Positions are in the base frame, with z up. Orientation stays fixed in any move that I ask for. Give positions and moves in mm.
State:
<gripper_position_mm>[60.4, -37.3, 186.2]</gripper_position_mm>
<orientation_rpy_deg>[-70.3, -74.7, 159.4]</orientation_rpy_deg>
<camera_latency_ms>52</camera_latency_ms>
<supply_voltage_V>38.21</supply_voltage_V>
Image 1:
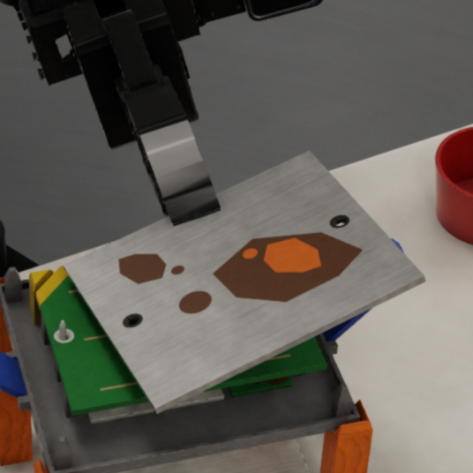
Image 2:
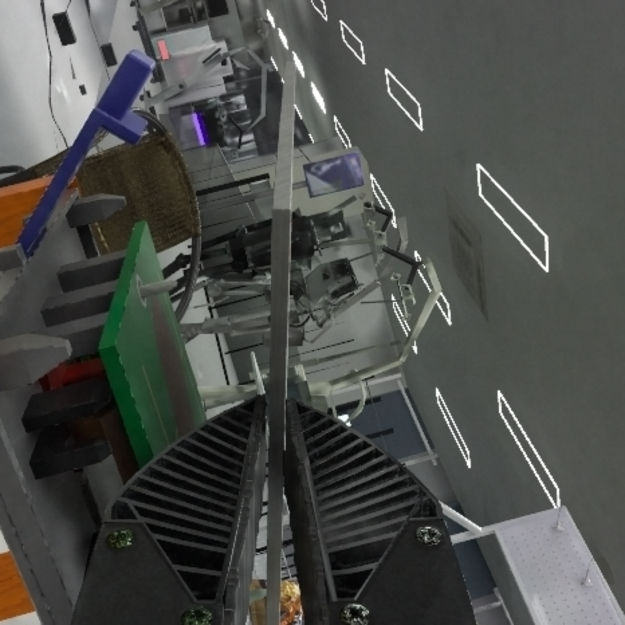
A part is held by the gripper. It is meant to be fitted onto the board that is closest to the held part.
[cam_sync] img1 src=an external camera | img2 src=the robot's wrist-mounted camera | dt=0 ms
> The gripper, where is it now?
[60.4, -37.3, 186.2]
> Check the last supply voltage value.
38.21 V
